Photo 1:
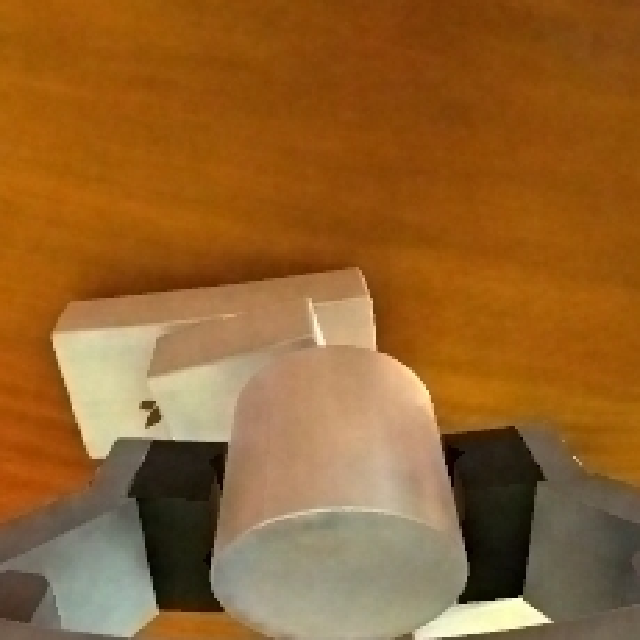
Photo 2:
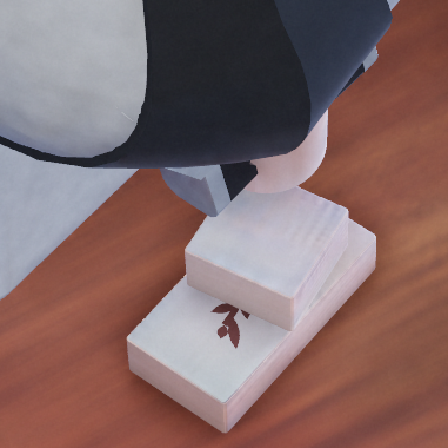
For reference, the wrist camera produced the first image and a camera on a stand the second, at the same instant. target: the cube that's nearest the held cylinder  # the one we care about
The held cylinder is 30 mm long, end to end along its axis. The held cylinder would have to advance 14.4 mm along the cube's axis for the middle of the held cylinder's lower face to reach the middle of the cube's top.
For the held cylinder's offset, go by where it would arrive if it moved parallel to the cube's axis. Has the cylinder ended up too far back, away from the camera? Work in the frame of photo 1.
No
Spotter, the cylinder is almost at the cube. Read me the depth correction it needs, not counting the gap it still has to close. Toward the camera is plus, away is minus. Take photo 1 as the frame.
-10.3 mm
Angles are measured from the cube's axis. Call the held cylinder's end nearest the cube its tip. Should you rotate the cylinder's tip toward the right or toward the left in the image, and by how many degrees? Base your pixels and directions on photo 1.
Toward the left, 5°
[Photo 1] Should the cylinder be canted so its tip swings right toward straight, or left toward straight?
Left
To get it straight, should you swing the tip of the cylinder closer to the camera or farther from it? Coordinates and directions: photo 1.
farther
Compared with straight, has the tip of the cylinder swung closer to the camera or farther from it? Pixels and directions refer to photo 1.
closer
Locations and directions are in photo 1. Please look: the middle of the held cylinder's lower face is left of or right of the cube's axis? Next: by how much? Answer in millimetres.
right, 12.0 mm
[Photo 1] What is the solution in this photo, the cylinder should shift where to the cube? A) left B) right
A
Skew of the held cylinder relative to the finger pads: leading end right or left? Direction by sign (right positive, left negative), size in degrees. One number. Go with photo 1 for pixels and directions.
0
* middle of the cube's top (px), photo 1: x=256, y=428
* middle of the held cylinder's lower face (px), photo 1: x=333, y=423
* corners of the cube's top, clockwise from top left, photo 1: x=142, y=379, x=316, y=333, x=362, y=467, x=205, y=506
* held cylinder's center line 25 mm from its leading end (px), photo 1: x=338, y=557
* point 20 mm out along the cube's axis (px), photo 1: x=259, y=506
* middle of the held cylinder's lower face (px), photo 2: x=266, y=140
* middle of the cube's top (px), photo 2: x=266, y=229
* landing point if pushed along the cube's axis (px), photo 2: x=267, y=175
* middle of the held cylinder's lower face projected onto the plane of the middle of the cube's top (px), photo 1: x=323, y=372
